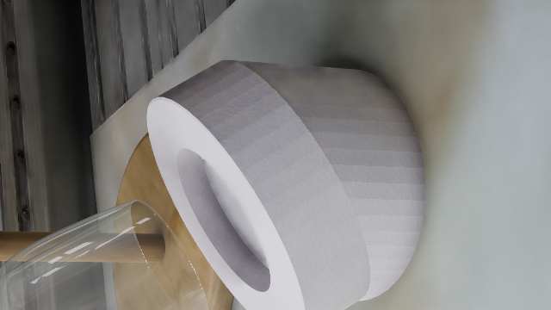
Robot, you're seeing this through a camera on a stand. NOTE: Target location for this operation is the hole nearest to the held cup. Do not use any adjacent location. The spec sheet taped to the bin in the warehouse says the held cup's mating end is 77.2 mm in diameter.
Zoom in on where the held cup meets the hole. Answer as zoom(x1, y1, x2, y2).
zoom(70, 30, 350, 310)
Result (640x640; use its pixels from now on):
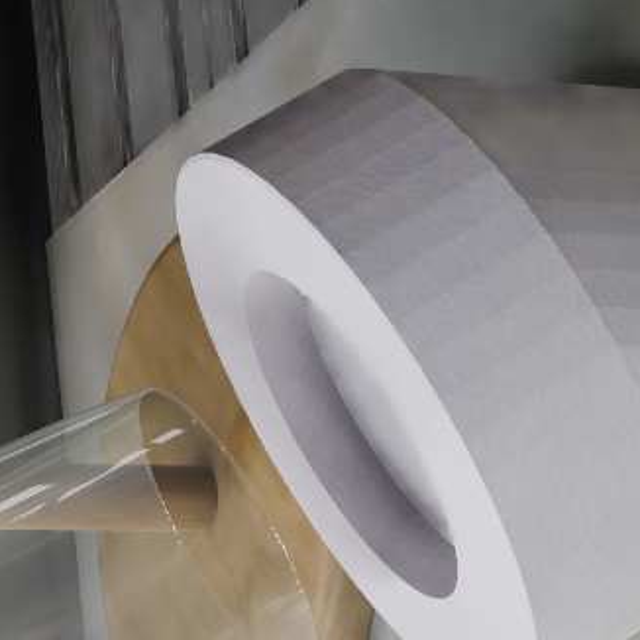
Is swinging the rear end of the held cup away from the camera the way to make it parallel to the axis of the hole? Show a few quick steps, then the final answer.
If it were straight, the held cup would be seen about 77° from end-on
It's seen about 75° from end-on
Its rear end leans 77 - 75 = 2° toward the camera, so its leading end points away from the camera
Answer: Yes
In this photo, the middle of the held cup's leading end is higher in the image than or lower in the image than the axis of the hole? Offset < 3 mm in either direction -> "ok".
Lower
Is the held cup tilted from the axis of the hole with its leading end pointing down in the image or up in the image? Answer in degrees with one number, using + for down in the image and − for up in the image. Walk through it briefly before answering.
Leading end at (227, 534)
30 mm back along its center line: (110, 602)
If it were straight, that would be at (111, 605)
The difference has a component of 3.6 px up in the image
At about 4.67 px/mm, that's 3.6 / 4.67 = 0.8 mm
Its rear end leans asin(0.8 / 30) = 2° that way, so its leading end points down in the image
Answer: 2
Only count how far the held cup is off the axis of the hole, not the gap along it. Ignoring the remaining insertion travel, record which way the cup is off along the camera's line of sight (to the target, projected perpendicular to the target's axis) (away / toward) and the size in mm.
Away, 12.4 mm
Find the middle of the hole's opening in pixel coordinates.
(348, 435)
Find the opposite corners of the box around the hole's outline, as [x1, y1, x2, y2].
[244, 270, 457, 598]
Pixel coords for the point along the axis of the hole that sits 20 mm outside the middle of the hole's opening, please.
(272, 482)
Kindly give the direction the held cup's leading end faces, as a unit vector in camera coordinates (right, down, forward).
[0.82, -0.46, 0.35]
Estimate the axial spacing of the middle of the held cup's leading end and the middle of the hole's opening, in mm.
31.5
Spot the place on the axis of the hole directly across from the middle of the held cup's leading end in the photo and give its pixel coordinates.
(227, 509)
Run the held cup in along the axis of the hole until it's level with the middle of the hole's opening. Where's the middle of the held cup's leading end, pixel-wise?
(346, 462)
